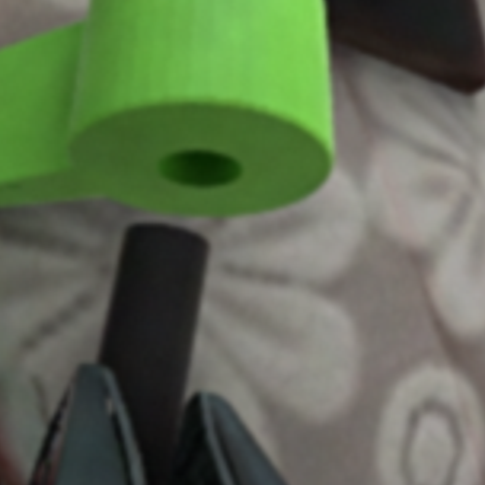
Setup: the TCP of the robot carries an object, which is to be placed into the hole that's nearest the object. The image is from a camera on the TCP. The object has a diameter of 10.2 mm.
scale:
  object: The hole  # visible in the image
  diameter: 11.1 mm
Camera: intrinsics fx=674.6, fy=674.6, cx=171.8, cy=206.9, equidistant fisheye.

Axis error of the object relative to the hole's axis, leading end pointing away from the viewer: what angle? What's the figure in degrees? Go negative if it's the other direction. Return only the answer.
1

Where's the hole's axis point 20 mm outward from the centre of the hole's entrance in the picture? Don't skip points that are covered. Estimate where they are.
(192, 321)

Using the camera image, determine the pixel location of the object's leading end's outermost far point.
(166, 254)

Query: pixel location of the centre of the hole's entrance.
(199, 169)

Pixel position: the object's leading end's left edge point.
(123, 232)

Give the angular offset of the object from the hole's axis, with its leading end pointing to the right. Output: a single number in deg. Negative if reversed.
7

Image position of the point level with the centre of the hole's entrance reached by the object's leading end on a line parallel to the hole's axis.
(172, 148)

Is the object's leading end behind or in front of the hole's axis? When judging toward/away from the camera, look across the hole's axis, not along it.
in front

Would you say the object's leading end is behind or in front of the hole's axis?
in front

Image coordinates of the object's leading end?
(166, 239)

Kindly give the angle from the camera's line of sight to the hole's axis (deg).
65°

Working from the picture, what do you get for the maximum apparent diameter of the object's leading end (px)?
89 px

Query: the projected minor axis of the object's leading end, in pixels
29 px
